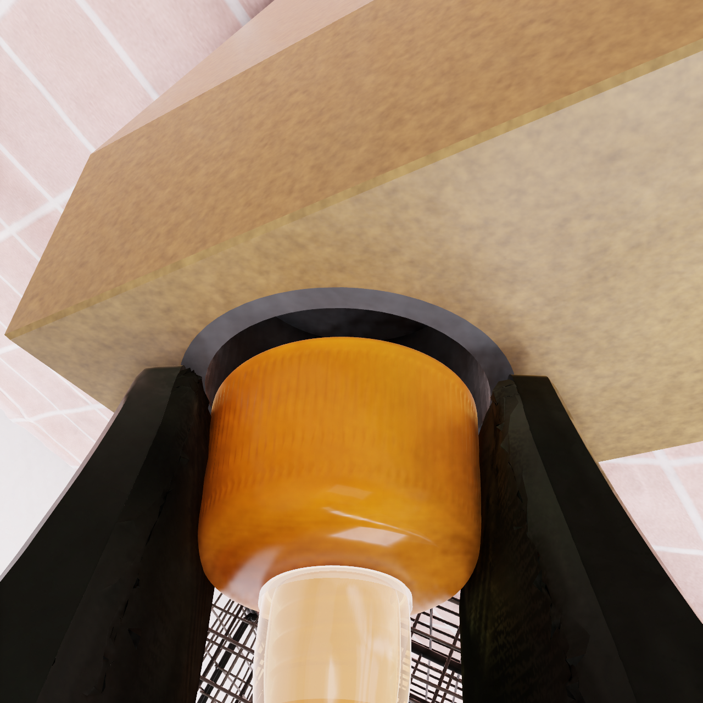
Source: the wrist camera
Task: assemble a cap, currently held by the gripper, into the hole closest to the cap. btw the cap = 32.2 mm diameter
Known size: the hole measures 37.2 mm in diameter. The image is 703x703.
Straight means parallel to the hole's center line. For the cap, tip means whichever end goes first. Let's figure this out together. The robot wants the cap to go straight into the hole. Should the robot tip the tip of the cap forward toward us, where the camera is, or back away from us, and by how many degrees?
Forward toward us, 2.6 degrees.

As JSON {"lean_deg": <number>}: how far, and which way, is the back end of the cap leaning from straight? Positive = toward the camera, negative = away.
{"lean_deg": 2.6}

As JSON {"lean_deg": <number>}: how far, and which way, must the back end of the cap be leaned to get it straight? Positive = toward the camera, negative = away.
{"lean_deg": -2.6}

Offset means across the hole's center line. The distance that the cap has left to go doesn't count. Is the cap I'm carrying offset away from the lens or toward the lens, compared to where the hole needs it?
It's offset toward the lens.

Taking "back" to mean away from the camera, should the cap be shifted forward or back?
back

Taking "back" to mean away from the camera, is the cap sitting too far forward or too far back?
too far forward
